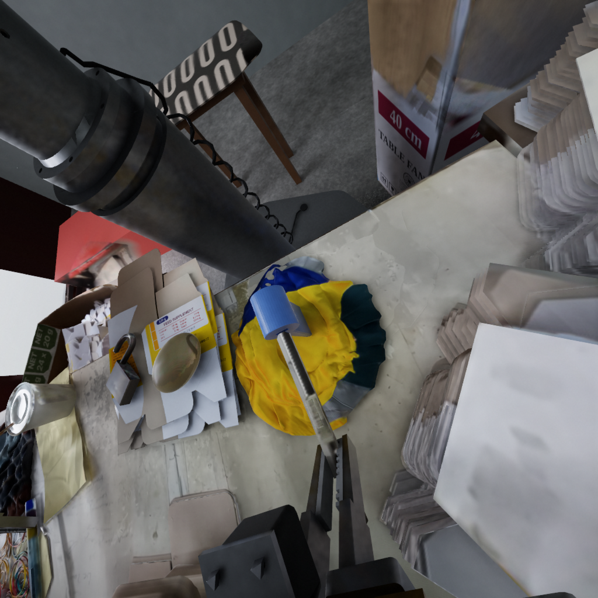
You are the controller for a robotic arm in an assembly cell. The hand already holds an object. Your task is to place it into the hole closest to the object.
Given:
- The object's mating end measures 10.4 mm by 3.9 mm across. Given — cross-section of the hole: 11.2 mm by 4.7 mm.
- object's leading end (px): (282, 333)
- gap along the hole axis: 3 mm
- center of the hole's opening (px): (282, 331)
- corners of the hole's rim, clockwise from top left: (275, 334), (286, 328), (289, 328), (278, 335)
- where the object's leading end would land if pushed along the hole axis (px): (280, 329)

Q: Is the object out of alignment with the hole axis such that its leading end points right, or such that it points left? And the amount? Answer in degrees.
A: 1° left
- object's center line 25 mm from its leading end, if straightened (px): (295, 364)
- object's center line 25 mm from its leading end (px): (295, 364)
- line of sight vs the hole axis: 75°
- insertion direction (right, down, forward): [-0.39, -0.85, 0.35]

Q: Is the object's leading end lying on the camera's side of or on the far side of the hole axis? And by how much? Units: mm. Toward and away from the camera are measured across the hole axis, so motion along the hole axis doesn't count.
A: Unclear from this view: probably between 12 mm to the camera's side and 2 mm to the far side. I'd look again from closer, or from another side.

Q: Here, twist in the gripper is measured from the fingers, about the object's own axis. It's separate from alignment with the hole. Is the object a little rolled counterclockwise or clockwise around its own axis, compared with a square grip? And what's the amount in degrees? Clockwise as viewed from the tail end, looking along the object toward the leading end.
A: Can't tell exactly from this view: somewhere between 7° clockwise and 27° counterclockwise. I'd look again from closer, or from another side.
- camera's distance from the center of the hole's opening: 18.6 cm
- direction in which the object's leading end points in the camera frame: [-0.41, -0.85, 0.33]

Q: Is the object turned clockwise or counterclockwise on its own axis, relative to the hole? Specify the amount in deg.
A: Unclear from this view: probably between 14° clockwise and 20° counterclockwise. I'd look again from closer, or from another side.
